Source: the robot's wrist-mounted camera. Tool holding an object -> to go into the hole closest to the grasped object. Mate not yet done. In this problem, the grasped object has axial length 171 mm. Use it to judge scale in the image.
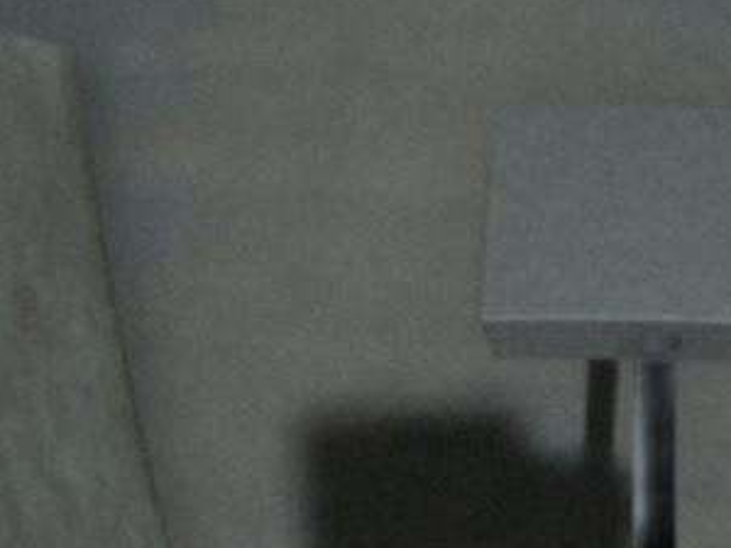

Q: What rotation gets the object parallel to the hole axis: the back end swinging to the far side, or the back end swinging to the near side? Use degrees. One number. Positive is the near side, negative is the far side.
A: 3.6

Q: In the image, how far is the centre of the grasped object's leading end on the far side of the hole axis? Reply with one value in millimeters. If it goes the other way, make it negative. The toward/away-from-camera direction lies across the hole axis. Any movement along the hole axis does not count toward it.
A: 2.1

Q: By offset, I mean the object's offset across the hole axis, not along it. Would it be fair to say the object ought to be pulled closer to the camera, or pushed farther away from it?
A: pulled
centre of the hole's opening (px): (656, 342)
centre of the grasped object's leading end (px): (655, 361)
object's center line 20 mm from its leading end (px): (652, 501)
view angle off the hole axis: 68.1 degrees
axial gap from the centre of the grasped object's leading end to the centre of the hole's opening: 2.0 mm
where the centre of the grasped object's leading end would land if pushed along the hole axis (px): (655, 348)
